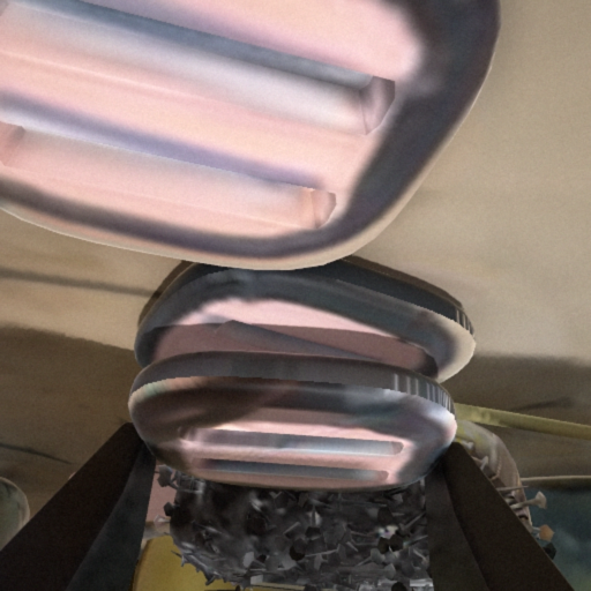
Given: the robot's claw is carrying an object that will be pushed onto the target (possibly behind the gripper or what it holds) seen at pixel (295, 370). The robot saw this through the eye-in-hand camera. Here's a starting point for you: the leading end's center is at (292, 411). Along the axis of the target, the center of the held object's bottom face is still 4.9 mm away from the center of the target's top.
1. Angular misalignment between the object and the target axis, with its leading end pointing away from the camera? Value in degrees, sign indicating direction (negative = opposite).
1.6

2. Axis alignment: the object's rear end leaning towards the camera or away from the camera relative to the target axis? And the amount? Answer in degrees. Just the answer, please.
Towards, 1.6°

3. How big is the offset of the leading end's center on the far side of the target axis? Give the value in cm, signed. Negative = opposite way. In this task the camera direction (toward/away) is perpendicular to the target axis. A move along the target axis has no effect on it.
0.45

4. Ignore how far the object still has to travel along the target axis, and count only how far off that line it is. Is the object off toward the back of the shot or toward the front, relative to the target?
Toward the back
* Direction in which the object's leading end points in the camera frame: [0.07, -0.86, 0.50]
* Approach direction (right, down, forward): [0.06, -0.88, 0.48]
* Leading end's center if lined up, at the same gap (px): (293, 401)
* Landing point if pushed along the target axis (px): (294, 381)
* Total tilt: 1.7°
